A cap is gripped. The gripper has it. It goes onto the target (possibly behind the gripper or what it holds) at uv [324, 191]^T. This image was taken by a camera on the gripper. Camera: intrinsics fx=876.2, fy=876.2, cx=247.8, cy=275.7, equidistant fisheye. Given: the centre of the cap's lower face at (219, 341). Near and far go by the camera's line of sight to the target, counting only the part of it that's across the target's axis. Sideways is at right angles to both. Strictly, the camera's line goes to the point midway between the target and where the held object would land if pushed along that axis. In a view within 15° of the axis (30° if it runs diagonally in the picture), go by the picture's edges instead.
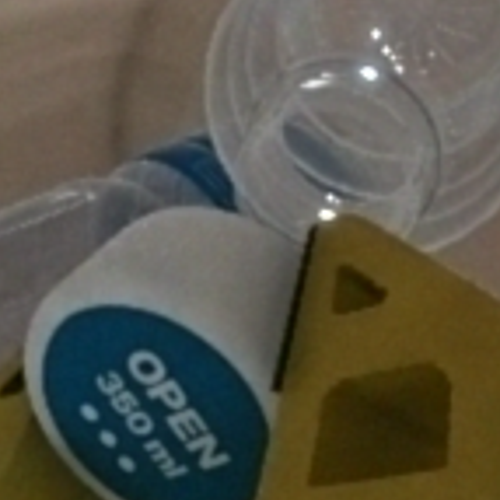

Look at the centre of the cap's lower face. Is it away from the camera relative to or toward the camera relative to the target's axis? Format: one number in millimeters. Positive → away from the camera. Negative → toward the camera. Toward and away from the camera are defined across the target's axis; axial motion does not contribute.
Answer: 6
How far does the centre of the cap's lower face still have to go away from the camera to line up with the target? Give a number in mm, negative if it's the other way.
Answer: -6
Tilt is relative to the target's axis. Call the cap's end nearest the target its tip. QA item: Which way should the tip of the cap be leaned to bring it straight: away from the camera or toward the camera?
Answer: The tip should be leaned 5° away from the camera.
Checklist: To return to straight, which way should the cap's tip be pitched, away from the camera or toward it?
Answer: The tip should be pitched 5° away from the camera.
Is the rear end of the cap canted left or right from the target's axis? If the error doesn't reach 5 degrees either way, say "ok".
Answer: left
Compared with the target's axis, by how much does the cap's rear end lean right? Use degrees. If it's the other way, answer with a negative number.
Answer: -7
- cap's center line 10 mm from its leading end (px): (174, 393)
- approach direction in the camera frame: [0.26, -0.44, 0.86]
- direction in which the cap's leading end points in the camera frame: [0.40, -0.44, 0.80]
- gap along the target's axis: 34 mm
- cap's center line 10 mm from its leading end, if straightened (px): (189, 395)
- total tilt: 9 degrees
